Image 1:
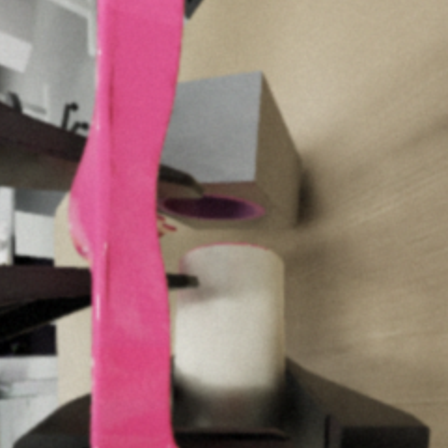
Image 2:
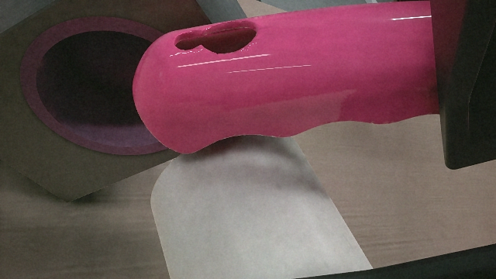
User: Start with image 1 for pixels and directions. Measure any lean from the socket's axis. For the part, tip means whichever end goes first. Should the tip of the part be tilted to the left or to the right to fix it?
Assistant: The tip should be tilted to the right.

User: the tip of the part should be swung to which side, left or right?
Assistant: right

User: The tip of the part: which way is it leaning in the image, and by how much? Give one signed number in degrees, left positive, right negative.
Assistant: 2°

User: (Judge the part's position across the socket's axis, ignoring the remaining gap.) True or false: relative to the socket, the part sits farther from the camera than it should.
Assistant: False

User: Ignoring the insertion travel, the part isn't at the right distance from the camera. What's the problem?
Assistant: It's too close to the camera.

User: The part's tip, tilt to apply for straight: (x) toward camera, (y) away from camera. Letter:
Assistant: x

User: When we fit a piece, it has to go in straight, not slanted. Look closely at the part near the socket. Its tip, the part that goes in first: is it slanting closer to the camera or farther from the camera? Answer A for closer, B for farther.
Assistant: B

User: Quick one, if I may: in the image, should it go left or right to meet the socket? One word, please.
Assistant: left

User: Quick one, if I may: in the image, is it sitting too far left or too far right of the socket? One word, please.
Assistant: right
